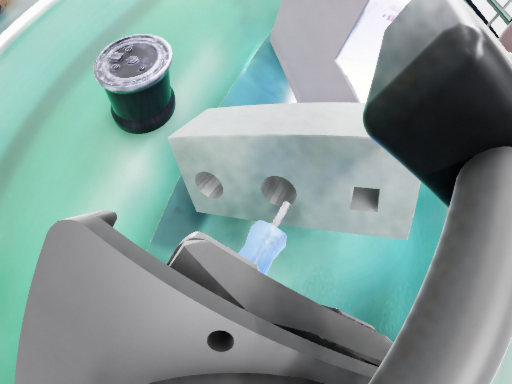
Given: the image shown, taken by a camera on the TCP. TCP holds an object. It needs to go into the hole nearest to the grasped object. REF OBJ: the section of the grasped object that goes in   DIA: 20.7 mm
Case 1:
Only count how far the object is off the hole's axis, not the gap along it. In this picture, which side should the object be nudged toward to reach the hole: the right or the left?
It should be nudged toward the left.
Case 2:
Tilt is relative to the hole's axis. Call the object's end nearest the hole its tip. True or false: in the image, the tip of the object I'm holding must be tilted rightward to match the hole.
False
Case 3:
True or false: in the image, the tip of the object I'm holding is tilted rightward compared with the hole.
True
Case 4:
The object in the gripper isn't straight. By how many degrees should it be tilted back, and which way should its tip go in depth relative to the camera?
30.3°, tip away from the camera
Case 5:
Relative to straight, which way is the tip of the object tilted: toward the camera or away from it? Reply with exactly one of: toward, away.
toward
